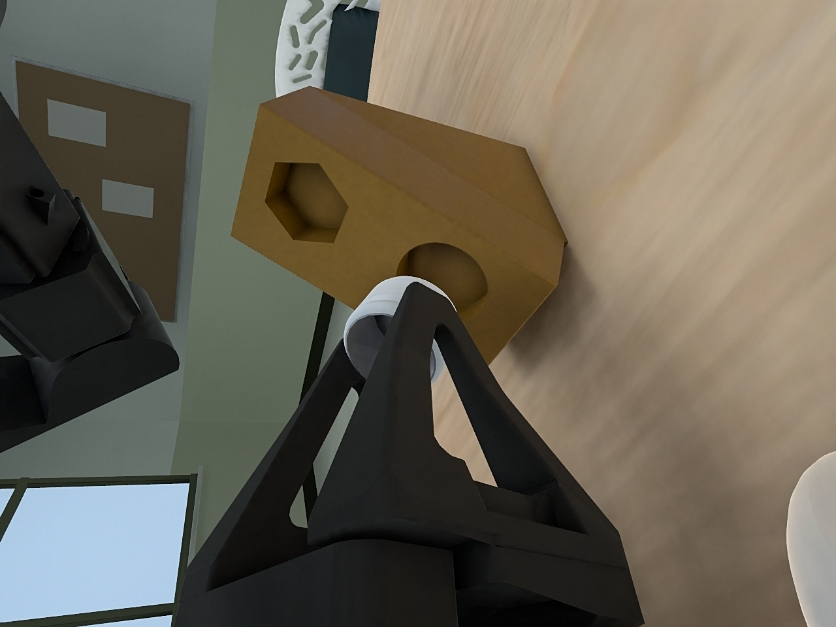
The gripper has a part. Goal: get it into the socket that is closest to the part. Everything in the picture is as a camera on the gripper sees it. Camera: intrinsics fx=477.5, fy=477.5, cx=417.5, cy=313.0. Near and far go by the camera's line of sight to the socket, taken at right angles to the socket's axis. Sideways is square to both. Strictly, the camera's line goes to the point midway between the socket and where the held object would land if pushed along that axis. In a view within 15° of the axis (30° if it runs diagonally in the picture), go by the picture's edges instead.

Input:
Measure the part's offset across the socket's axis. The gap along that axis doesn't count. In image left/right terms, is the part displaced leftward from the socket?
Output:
Yes
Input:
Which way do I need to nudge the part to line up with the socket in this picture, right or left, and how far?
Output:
Right, 3 mm
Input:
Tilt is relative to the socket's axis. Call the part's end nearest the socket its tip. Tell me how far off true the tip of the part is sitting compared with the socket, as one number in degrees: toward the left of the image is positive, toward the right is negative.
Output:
-3°
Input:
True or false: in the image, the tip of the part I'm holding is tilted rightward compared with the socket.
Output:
True
